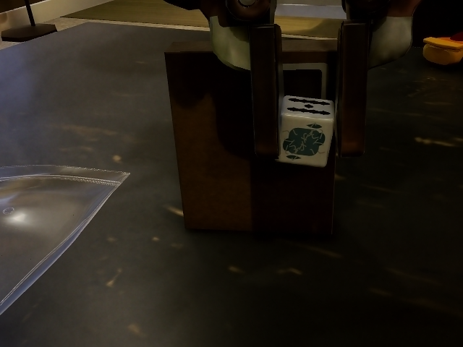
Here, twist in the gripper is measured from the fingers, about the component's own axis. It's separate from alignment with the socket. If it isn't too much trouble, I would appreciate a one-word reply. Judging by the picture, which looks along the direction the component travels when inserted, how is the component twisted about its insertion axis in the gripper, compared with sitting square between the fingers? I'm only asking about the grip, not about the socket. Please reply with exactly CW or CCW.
CW
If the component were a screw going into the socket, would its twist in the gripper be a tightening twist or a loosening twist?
It would be a tightening twist of 10 degrees.
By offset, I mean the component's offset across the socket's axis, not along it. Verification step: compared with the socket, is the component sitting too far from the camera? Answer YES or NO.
YES
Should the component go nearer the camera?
Yes
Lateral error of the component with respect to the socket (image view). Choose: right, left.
Right
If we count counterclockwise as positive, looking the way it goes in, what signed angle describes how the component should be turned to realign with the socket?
8°
